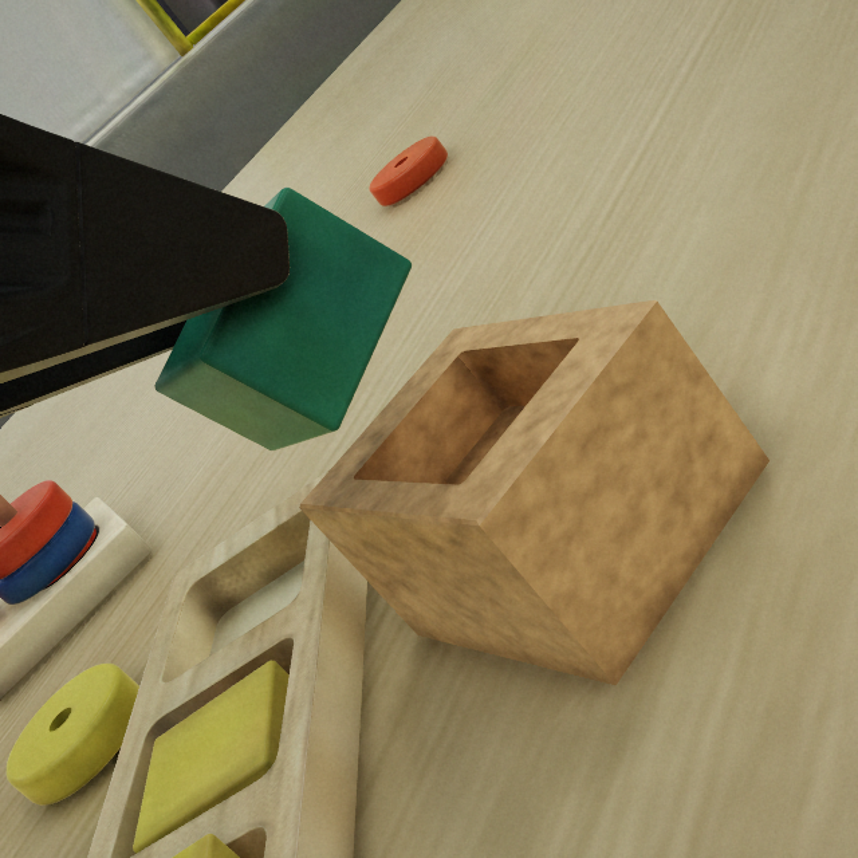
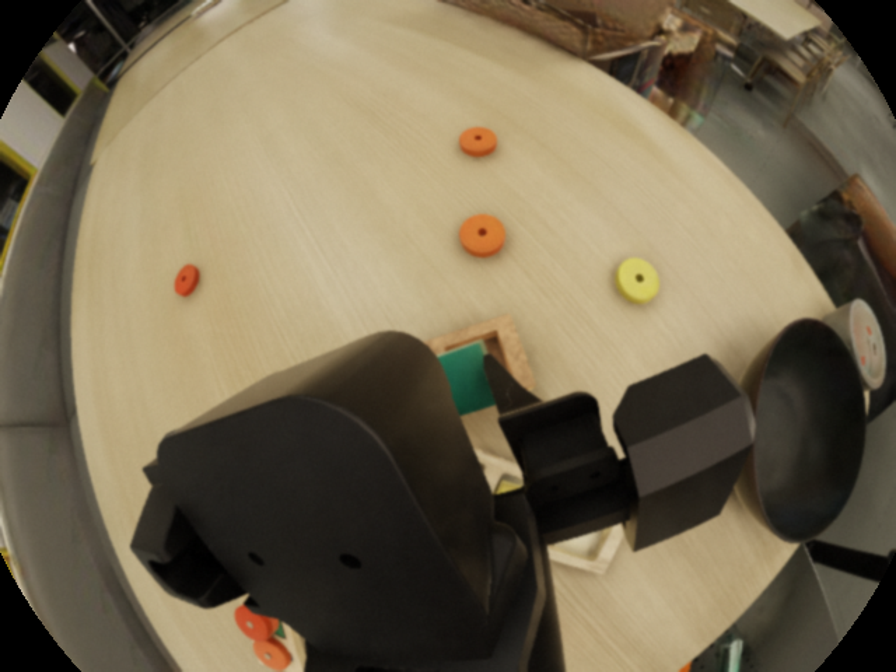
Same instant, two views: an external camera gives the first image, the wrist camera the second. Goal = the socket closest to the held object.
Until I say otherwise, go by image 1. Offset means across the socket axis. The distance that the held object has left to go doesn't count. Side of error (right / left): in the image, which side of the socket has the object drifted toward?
Left
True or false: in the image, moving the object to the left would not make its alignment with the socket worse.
False
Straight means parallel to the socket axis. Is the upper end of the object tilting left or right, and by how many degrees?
Left, 20 degrees
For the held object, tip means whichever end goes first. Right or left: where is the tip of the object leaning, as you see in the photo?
right
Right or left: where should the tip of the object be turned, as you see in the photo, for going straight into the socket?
left
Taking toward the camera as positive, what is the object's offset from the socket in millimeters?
-6.2 mm
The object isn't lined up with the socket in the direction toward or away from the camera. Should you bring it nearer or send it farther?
Nearer
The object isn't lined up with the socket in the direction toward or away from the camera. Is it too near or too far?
Too far
